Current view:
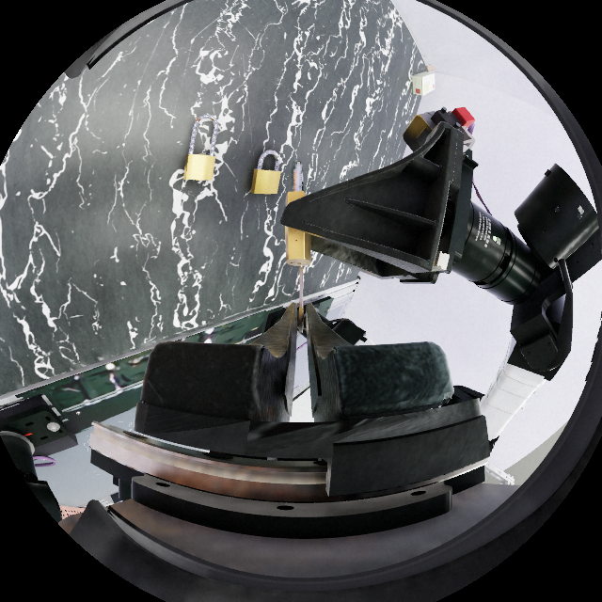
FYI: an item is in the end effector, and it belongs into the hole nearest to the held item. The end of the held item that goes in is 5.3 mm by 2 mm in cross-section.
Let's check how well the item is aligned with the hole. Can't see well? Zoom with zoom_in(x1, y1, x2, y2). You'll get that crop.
zoom_in(250, 240, 350, 340)
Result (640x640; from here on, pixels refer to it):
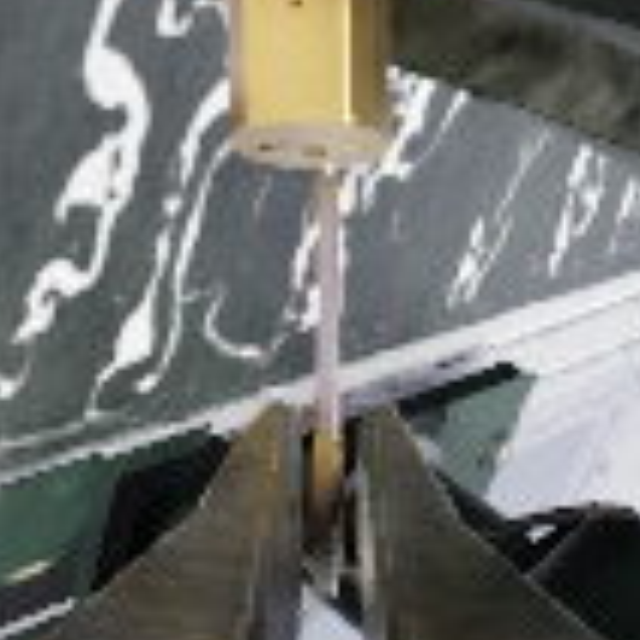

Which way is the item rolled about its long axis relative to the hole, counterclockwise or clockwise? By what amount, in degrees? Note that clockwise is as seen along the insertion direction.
Hard to tell from this view: somewhere between 3° clockwise and 50° counterclockwise. A closer look or another angle would help.
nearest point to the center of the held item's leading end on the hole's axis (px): x=312, y=172
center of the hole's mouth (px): x=312, y=151
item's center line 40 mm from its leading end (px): x=327, y=575

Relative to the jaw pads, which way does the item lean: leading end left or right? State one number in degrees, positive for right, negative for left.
1
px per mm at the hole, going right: 10.1
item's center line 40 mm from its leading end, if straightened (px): x=333, y=571
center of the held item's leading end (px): x=328, y=172
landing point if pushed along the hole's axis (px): x=327, y=151

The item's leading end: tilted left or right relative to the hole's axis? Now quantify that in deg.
right, 1°

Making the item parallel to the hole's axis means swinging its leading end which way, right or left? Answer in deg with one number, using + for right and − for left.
-1
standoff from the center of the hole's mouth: 0.0021 m
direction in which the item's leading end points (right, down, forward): [0.00, -1.00, -0.02]

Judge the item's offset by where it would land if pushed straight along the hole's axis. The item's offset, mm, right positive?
1.5 mm

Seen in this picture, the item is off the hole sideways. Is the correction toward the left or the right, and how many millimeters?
Toward the left, 1.5 mm

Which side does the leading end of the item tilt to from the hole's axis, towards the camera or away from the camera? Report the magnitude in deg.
away, 4°

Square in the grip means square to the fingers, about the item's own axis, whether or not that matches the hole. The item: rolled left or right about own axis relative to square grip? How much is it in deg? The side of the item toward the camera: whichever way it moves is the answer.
Unclear from this view: somewhere between 16° left and 37° right. I'd look again from closer, or from another side.
